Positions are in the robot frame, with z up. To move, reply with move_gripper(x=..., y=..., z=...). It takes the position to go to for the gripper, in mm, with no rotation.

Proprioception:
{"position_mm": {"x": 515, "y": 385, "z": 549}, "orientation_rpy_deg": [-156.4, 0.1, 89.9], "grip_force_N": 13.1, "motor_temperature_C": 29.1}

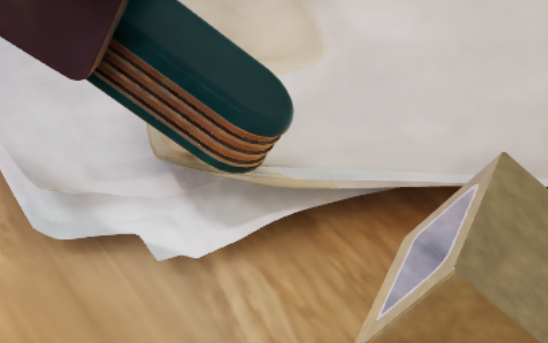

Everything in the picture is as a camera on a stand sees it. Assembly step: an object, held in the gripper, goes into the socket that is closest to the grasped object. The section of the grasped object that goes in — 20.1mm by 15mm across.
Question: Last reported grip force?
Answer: 13.1 N
